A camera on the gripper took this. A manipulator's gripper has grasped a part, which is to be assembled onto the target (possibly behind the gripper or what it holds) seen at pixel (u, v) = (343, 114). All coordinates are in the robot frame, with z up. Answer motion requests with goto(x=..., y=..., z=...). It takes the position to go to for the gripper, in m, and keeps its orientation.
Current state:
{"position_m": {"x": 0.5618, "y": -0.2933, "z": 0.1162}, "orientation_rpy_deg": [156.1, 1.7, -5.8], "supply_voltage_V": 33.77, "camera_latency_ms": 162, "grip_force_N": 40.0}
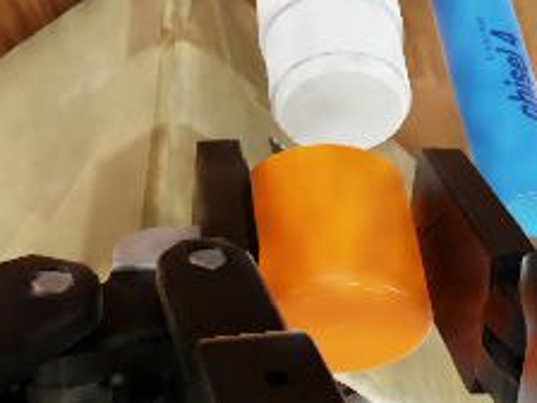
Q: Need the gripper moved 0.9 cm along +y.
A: goto(x=0.5618, y=-0.2843, z=0.1162)
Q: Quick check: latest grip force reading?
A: 40.0 N
